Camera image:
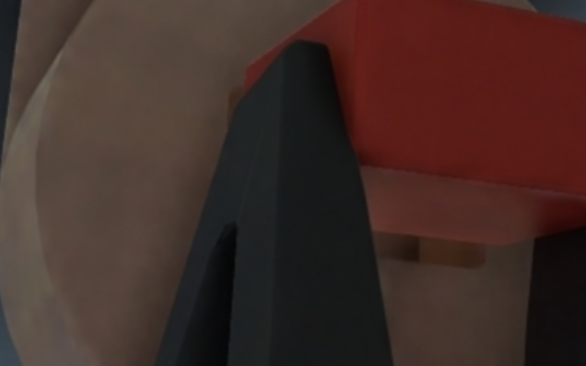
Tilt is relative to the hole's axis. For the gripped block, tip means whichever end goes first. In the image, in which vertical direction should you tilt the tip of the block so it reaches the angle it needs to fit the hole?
Down
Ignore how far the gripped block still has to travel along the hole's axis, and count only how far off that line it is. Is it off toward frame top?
No
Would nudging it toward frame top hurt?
No
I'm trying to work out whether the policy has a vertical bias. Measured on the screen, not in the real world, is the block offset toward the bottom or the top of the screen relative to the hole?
Bottom
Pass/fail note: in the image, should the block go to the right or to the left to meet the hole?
To the right
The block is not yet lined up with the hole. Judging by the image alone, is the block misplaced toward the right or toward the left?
Toward the left
